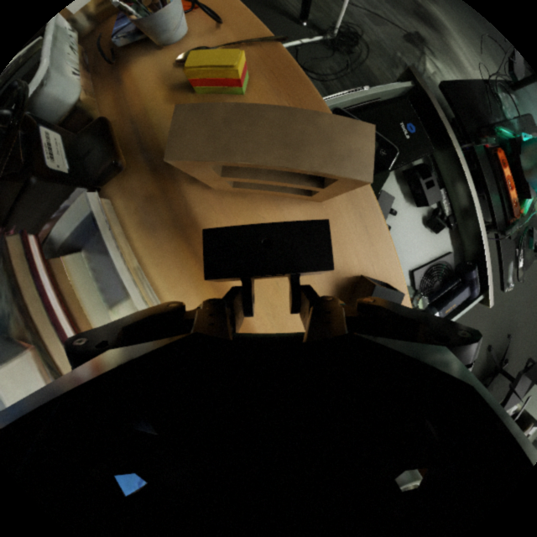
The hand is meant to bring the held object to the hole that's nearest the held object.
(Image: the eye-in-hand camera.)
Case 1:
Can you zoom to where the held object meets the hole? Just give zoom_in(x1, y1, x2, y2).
zoom_in(170, 130, 400, 360)
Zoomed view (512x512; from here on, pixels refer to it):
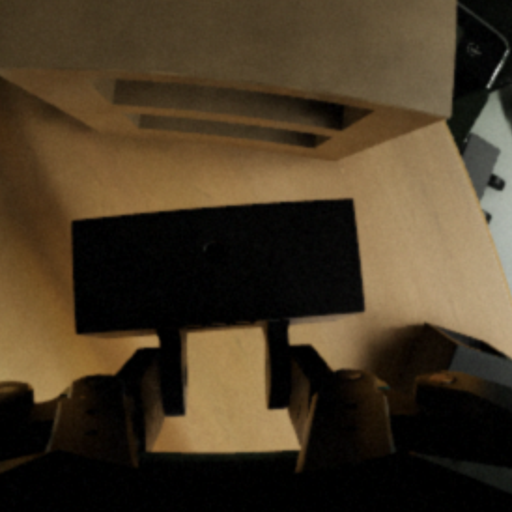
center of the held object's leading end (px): (212, 223)
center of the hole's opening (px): (227, 102)
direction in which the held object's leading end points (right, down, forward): [-0.08, -0.99, 0.09]
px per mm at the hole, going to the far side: 0.7
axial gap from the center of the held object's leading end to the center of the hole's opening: 37.0 mm
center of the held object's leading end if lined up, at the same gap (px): (213, 223)
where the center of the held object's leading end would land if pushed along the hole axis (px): (227, 100)

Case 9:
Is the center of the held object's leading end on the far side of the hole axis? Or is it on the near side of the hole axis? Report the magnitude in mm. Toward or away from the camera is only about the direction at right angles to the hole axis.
Hard to tell from this view: probably between 9.0 mm to the near side and 3.0 mm to the far side. I'd look again from closer, or from another side.

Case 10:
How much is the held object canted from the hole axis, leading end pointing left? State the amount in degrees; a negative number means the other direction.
11

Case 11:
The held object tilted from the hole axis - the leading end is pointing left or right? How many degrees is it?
11° left

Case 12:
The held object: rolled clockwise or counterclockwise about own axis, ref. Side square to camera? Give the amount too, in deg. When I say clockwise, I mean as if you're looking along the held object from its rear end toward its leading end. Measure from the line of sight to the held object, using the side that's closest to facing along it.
0°

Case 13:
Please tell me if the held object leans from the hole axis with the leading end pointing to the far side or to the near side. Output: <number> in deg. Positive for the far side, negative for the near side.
17

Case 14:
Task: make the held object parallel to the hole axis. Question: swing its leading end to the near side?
yes
